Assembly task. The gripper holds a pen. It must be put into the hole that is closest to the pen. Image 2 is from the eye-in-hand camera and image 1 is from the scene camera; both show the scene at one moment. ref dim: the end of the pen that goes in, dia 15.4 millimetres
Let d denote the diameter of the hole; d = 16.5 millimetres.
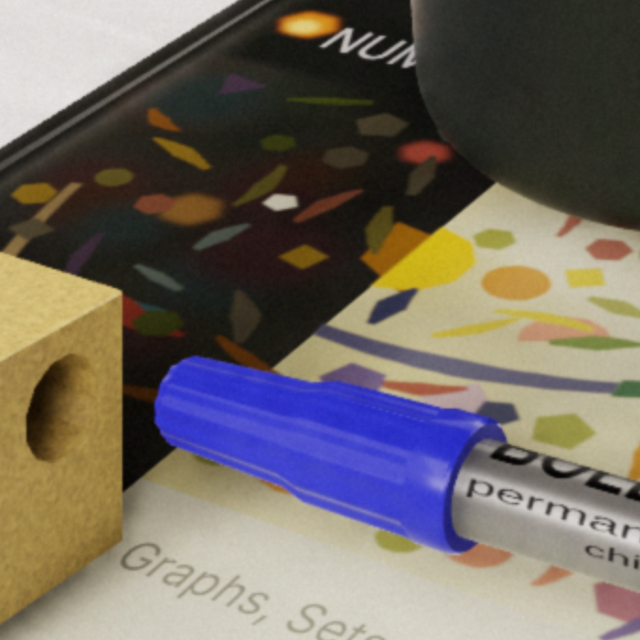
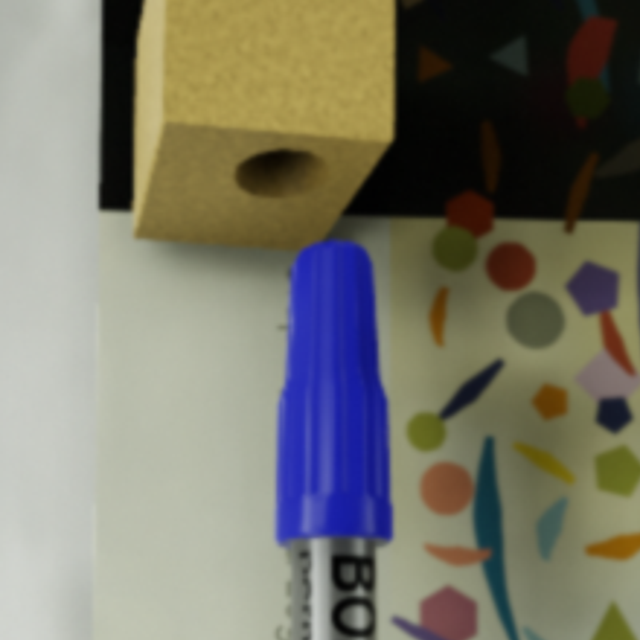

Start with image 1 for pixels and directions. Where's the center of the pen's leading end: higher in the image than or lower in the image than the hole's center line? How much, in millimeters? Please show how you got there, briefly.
Leading end at (178, 398), hole at (61, 408)
Gap along the axis ≈ 15.1 mm
Pushed straight in, it lands at (95, 370)
Its miss has a component of 46.8 px up in the image
Scale that way ≈ 6.75 px/mm
Offset = 46.8 / 6.75 = 6.9 mm
Answer: Higher, 6.9 mm
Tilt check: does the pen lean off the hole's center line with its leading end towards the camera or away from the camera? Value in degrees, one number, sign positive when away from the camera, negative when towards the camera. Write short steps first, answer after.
If it were straight, the pen would be seen about 59° from end-on
It's seen about 58° from end-on
Its rear end leans 59 - 58 = 1° towards the camera, so its leading end points away from the camera
Answer: 1
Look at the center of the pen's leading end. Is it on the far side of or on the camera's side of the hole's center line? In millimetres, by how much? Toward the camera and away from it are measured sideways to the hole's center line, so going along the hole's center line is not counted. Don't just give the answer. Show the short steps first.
Image 1: leading end at (178, 398), hole at (61, 408)
Image 2: leading end at (331, 256), hole at (281, 174)
Let g be the gap along the axis, d the offset away from image 1's camera, and s the offset downward in image 1
s ≈ -6.9 mm
In image 1 it looks 15.5 mm out along the axis: 0.83 g + 0.55 d + 0.01 s = 15.5
In image 2 it looks 8.7 mm across the axis (right is positive): 0.67 d - 0.74 s = 8.7
Solving: g = 15.2 mm, d = 5.4 mm
Answer: Far side, 5.4 mm
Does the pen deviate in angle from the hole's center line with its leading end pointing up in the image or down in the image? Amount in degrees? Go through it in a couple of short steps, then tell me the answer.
Leading end at (178, 398)
50 mm back along its center line: (476, 488)
If it were straight, that would be at (475, 498)
The difference has a component of 10.7 px up in the image
At about 7.32 px/mm, that's 10.7 / 7.32 = 1.5 mm
Its rear end leans asin(1.5 / 50) = 2° that way, so its leading end points down in the image
Answer: Down, 2 deg
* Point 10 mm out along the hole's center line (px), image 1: (115, 427)
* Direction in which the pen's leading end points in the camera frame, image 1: [-0.84, -0.23, 0.49]
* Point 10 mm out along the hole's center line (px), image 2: (280, 230)
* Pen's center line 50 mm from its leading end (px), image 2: (333, 543)
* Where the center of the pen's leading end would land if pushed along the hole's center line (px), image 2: (332, 170)
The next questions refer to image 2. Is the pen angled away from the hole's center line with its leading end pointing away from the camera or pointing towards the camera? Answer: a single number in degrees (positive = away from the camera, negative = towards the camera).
2
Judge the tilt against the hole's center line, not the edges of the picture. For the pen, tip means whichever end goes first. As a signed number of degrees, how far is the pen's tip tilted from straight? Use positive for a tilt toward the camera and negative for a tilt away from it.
-2°
